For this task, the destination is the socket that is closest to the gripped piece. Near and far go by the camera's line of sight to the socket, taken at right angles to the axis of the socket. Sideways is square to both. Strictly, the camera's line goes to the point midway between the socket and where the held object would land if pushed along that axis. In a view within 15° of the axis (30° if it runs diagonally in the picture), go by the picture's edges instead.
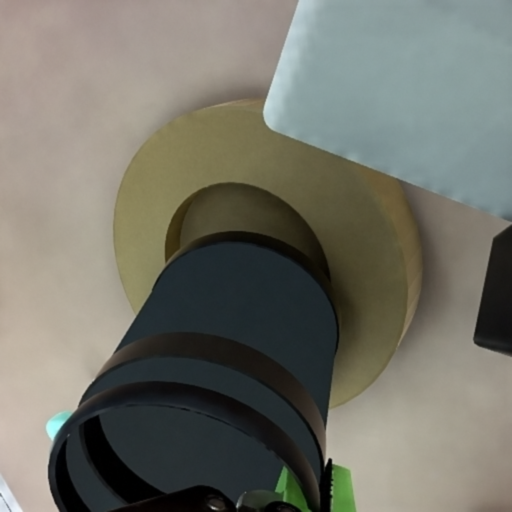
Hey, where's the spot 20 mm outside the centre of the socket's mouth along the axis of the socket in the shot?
(219, 292)
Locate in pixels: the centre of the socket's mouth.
(242, 274)
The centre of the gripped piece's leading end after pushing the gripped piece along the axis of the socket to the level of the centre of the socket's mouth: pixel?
(259, 302)
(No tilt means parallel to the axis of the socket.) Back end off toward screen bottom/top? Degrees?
Toward screen bottom, 16°
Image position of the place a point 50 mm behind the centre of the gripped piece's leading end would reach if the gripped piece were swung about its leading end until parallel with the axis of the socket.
(180, 374)
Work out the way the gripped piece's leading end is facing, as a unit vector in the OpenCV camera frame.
[0.18, -0.47, 0.86]
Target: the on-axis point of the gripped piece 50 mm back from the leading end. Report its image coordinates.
(218, 393)
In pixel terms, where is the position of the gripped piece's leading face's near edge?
(311, 257)
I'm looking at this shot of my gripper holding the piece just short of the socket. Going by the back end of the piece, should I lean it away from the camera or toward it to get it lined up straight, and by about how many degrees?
Away from the camera, 8°
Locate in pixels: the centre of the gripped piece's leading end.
(246, 314)
